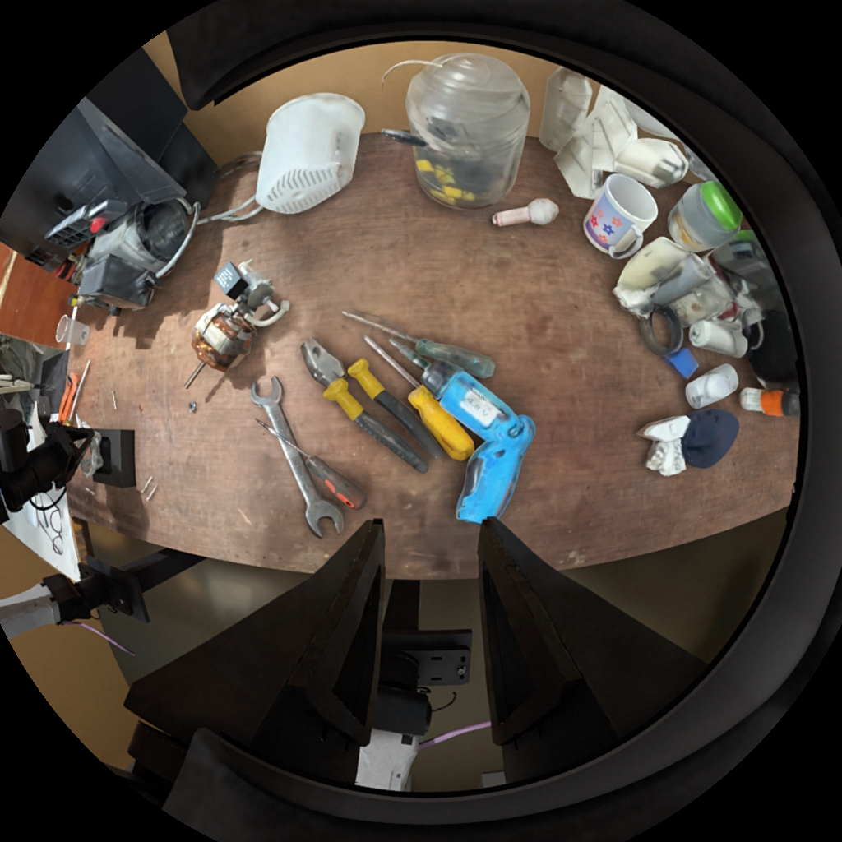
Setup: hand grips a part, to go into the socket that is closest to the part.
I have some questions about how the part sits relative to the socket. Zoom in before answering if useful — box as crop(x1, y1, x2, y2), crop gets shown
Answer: crop(60, 390, 160, 490)
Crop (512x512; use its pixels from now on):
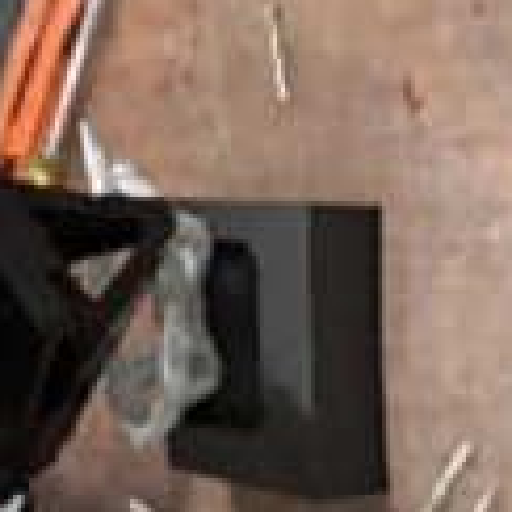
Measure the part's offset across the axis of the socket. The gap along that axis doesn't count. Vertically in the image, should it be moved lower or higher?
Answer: Lower
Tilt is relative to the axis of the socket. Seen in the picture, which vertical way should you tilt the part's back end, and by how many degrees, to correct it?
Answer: Up, 3°
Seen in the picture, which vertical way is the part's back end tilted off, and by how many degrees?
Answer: Down, 3°
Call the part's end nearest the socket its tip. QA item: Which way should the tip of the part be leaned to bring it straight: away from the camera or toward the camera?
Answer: The tip should be leaned 8° away from the camera.
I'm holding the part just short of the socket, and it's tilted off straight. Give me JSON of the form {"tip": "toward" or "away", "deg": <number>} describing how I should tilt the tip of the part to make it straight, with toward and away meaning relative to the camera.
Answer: {"tip": "away", "deg": 8}
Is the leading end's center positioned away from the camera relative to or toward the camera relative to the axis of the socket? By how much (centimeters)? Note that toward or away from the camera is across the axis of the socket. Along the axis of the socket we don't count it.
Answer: Can't tell exactly from this view: probably between 0.1 cm away and 1.6 cm away. A closer look or another angle would help.
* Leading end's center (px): (187, 301)
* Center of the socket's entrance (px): (214, 336)
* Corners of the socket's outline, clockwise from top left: (172, 236), (258, 242), (264, 441), (177, 423)
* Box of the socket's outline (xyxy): [172, 236, 264, 441]
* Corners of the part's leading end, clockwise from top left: (155, 216), (211, 220), (223, 391), (167, 377)
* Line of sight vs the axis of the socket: 58 degrees
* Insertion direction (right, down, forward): [0.02, 0.04, 1.00]
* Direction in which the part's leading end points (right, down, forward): [0.15, -0.03, 0.99]
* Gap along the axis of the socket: 0.8 cm
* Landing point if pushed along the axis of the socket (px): (202, 301)
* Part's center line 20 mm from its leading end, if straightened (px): (145, 303)
